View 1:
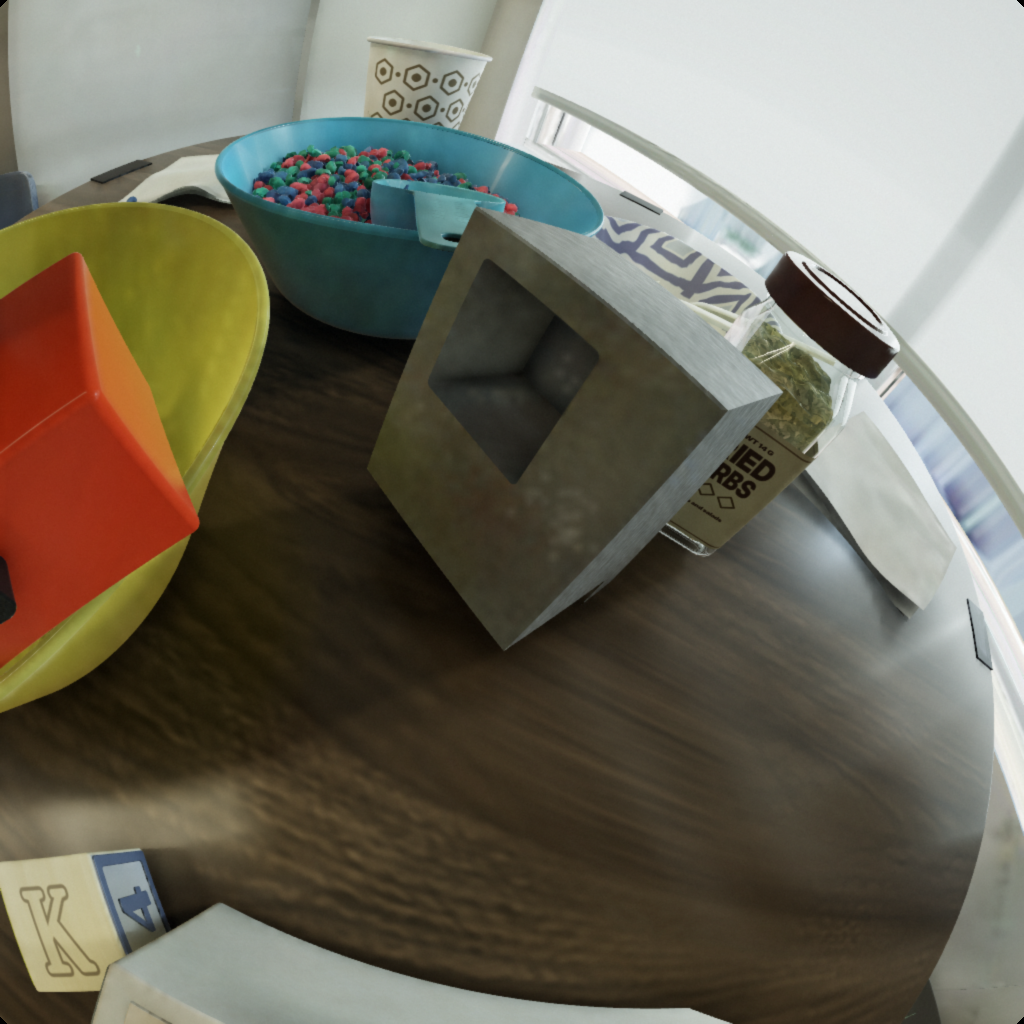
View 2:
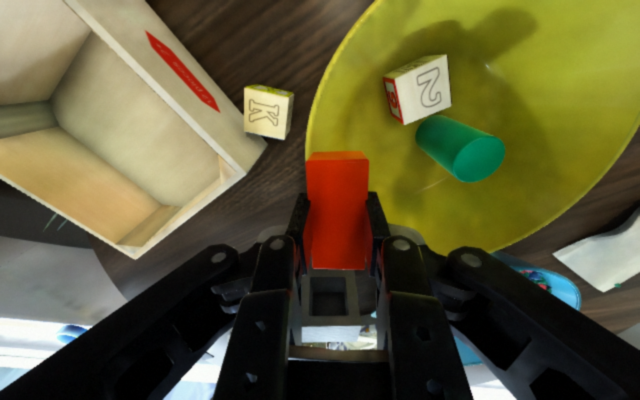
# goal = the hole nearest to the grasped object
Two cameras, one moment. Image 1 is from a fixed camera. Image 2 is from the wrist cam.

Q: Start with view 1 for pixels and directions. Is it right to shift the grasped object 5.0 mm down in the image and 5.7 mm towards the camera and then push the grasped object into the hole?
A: Not yet. Swing the grasped object's rear end 17° up in the image and 15° towards the camera, pivoting on its leading end. Twist it 4° counterclockwise, as seen from its rear end. Then make that move, and push it straight in.

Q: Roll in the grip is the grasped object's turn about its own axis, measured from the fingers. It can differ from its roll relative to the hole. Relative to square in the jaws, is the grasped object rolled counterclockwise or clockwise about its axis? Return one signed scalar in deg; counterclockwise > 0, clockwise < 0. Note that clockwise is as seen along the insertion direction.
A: -1

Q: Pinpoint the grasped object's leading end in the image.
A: (132, 389)

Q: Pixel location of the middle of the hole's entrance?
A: (499, 370)

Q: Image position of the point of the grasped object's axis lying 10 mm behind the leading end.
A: (69, 429)

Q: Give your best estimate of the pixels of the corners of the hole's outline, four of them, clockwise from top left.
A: (485, 256), (602, 354), (514, 486), (425, 385)

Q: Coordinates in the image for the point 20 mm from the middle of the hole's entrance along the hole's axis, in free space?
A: (412, 380)

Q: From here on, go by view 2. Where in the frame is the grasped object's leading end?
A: (338, 254)

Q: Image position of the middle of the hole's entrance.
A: (328, 295)

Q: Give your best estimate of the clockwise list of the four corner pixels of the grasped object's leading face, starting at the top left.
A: (317, 241), (360, 241), (365, 271), (312, 270)

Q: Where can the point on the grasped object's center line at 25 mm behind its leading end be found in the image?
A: (337, 217)

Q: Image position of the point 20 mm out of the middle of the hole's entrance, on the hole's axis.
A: (327, 283)

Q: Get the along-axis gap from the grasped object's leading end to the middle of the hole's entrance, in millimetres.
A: 60.1

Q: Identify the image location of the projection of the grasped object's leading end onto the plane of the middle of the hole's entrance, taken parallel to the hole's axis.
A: (337, 295)

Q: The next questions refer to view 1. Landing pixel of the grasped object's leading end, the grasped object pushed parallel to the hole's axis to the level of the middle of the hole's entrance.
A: (475, 345)

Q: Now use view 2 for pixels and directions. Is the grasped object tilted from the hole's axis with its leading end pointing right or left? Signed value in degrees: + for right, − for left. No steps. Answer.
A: 0

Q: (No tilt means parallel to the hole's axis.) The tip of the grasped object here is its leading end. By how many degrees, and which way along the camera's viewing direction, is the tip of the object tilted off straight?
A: 23° toward the camera

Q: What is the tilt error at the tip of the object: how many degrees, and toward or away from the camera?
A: 23° toward the camera

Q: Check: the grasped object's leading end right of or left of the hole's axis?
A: right

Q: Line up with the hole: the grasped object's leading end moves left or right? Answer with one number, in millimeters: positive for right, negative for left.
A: -7.6
